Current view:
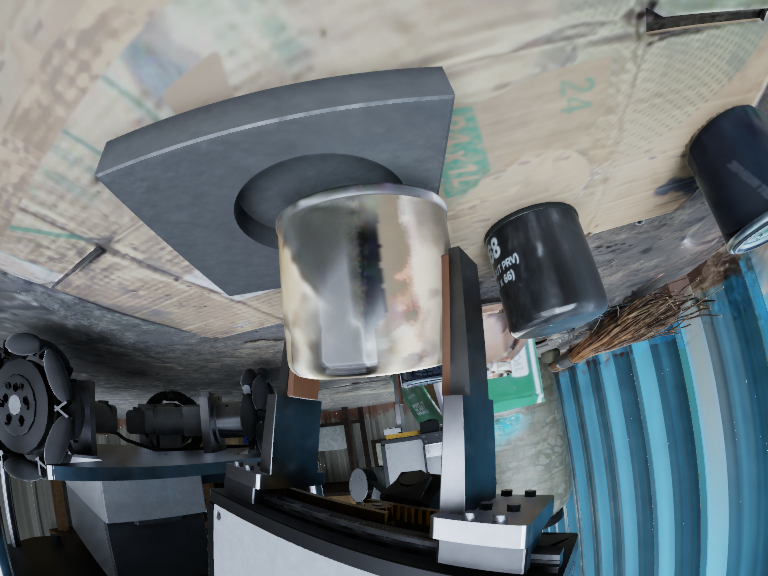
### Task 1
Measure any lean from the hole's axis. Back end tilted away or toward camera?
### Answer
away

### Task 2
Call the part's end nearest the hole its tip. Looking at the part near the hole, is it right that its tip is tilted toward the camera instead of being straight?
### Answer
Yes

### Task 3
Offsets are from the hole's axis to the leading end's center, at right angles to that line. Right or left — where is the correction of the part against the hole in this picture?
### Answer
Left

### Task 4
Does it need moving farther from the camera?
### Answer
Yes.

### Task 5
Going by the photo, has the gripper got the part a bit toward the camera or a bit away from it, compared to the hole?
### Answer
A bit toward the camera, 4.2 mm.
